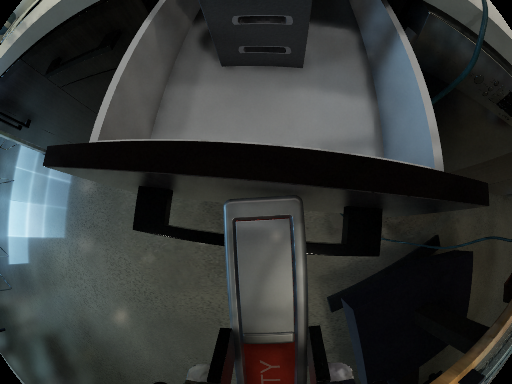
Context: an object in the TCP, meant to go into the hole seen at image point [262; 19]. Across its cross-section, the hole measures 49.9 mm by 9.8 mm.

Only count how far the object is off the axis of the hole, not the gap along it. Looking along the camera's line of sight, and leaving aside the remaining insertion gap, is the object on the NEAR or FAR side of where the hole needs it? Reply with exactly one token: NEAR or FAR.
NEAR

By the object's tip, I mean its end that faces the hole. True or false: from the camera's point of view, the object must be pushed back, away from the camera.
True

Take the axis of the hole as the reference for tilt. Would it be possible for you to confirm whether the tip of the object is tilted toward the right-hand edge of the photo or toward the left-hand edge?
It is tilted toward the left-hand edge.

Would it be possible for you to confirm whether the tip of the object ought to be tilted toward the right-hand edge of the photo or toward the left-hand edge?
It ought to be tilted toward the right-hand edge.

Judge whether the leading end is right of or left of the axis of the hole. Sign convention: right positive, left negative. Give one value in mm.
14

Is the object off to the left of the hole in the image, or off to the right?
It's off to the right.

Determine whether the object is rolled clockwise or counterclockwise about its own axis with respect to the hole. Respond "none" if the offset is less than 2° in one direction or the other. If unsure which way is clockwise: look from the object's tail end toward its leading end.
none

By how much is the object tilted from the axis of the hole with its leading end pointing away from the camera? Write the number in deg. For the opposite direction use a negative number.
3
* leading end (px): (262, 196)
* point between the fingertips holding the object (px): (269, 333)
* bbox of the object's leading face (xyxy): [225, 193, 298, 199]
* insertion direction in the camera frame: [0.09, -0.99, 0.14]
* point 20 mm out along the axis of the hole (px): (260, 30)
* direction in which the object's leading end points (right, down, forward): [-0.05, -0.98, 0.19]
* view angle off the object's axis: 80°
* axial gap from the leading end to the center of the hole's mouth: 178 mm
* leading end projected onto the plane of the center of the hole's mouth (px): (277, 11)
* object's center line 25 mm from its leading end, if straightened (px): (257, 239)
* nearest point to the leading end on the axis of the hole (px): (239, 196)
